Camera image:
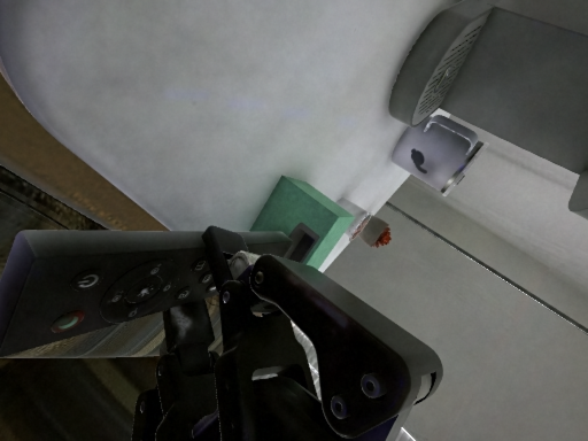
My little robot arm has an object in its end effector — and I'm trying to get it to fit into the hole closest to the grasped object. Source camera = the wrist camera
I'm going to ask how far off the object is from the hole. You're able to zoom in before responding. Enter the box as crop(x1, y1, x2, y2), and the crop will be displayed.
crop(70, 121, 390, 441)
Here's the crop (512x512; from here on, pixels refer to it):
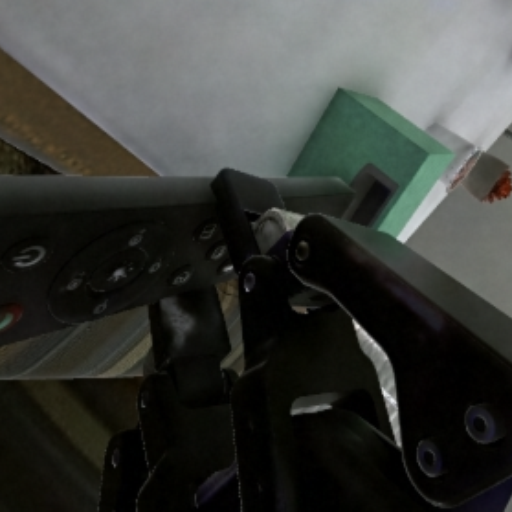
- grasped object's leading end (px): (327, 214)
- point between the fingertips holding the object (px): (206, 220)
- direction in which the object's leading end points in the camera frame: [0.46, 0.04, 0.89]
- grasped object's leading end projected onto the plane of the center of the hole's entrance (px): (329, 214)
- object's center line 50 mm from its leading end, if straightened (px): (261, 230)

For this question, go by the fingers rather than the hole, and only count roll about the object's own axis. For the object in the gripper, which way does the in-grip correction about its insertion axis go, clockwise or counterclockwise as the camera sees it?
clockwise

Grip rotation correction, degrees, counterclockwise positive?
-9°

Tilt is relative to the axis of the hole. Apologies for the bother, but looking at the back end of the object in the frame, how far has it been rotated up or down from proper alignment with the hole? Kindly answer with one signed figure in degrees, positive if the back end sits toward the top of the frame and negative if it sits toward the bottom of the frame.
+3°

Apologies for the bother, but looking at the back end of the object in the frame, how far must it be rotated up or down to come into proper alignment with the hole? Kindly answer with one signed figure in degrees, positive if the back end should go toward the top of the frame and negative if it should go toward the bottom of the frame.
-3°

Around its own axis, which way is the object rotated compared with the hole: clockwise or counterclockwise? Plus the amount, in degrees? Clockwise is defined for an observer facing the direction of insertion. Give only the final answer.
counterclockwise, 1°

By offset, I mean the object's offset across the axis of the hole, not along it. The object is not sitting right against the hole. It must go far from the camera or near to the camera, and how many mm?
Near to the camera, by 14.7 mm.

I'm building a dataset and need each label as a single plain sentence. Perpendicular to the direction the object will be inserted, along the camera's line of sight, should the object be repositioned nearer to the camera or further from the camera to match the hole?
It should be repositioned nearer to the camera.
